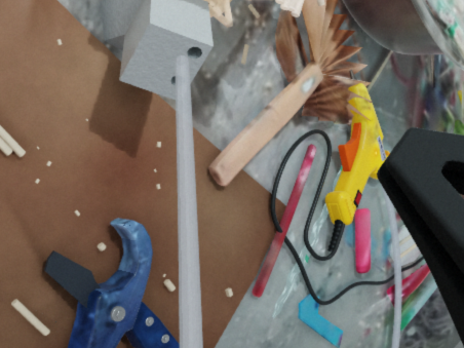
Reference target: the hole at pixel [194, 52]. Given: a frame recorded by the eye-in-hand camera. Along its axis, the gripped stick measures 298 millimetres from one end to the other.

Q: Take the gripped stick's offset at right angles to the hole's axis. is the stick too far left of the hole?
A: yes
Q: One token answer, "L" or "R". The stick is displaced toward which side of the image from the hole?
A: L
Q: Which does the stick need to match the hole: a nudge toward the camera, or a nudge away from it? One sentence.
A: It needs a nudge away from the camera.
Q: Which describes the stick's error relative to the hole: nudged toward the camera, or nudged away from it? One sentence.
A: It's nudged toward the camera.
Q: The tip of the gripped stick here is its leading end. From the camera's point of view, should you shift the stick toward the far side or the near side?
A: The far side
